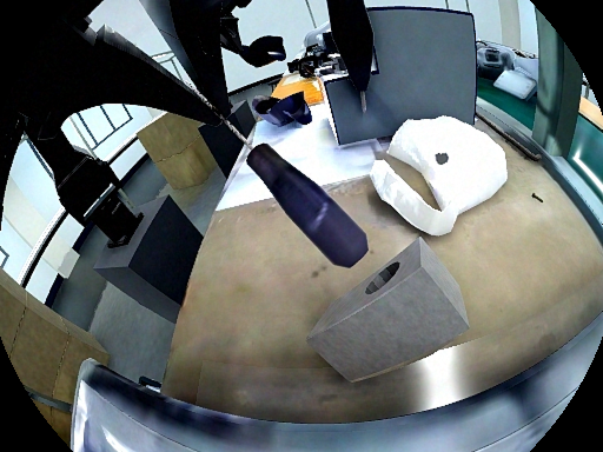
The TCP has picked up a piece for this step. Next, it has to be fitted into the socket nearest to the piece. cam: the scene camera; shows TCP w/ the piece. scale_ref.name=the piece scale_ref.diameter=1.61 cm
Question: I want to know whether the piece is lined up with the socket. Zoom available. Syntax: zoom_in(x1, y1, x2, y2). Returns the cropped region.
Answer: zoom_in(220, 140, 410, 330)
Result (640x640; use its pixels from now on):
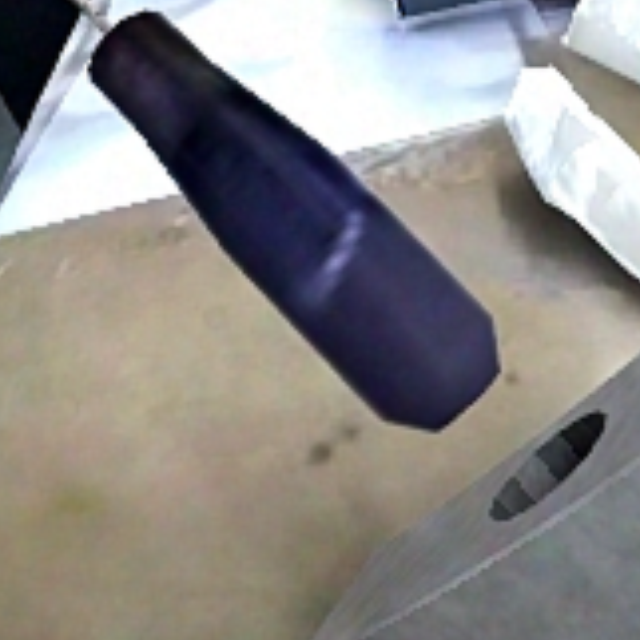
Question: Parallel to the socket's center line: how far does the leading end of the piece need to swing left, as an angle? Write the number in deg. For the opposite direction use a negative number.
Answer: 0
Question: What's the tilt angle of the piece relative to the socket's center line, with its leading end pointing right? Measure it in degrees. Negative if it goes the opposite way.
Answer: 0
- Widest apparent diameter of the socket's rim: 156 px
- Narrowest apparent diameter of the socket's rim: 41 px
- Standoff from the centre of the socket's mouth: 11.1 mm
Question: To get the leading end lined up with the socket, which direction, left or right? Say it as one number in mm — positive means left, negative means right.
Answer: -1.7
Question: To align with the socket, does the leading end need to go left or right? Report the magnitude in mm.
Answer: Right, 1.7 mm
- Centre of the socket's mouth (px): (547, 466)
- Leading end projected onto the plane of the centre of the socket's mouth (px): (536, 477)
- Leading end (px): (467, 402)
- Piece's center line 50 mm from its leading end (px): (159, 79)
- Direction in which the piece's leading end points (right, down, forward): [0.67, 0.72, -0.18]
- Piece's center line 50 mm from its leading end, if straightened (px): (155, 75)
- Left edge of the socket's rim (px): (488, 519)
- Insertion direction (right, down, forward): [0.67, 0.72, -0.15]
